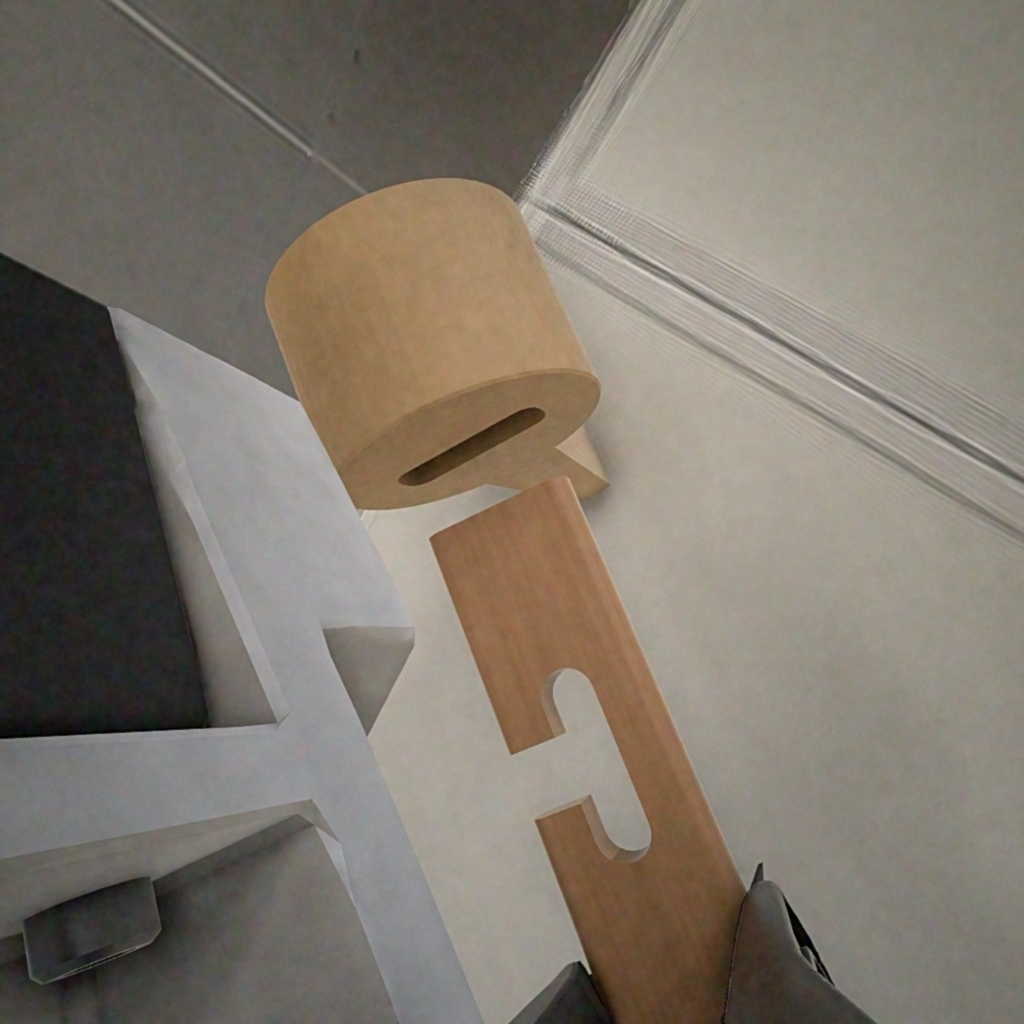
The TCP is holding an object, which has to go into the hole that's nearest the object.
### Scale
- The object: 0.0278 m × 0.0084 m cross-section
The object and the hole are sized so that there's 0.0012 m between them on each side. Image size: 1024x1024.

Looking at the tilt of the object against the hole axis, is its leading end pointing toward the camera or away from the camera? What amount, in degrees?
Away, 1°
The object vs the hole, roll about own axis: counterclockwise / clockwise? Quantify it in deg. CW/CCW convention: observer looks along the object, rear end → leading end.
Clockwise, 6°
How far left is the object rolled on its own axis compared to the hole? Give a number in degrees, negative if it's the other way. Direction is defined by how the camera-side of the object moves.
-6
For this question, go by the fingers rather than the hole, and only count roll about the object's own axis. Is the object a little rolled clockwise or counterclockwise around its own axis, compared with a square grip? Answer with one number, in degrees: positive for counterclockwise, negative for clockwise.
-5
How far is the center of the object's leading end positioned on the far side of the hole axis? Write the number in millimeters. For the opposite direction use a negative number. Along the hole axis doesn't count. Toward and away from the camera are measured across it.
0.4
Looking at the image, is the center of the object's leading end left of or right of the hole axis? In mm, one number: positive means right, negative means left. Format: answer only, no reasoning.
0.3
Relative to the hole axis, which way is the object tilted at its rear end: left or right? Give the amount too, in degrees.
Left, 1°
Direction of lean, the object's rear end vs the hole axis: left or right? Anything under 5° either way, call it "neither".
neither
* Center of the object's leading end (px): (498, 510)
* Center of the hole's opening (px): (471, 448)
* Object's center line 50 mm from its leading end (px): (607, 780)
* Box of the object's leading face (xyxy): [428, 476, 569, 541]
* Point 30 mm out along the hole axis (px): (533, 598)
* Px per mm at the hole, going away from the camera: 1.7
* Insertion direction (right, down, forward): [-0.38, -0.90, 0.23]
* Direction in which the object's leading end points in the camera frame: [-0.37, -0.90, 0.25]
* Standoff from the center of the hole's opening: 12.7 mm
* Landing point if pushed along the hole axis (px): (473, 448)
